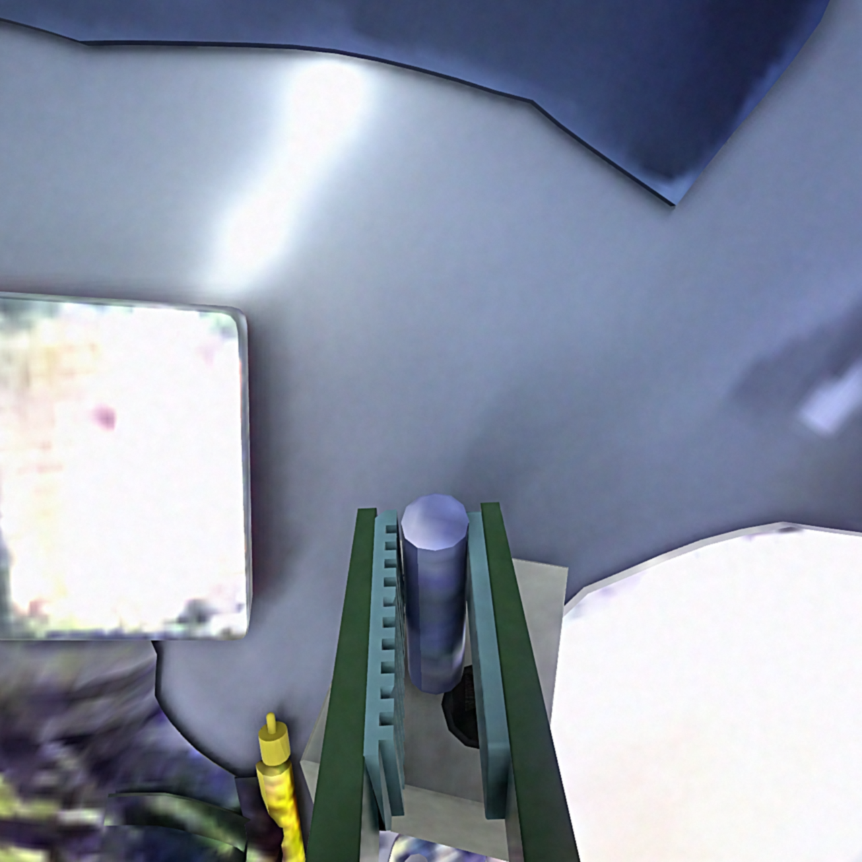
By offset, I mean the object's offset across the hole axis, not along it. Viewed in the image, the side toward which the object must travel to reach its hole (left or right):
Right

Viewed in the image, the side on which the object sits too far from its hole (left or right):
Left

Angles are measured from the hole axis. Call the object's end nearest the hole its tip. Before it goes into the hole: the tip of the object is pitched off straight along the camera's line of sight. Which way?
Toward the lens
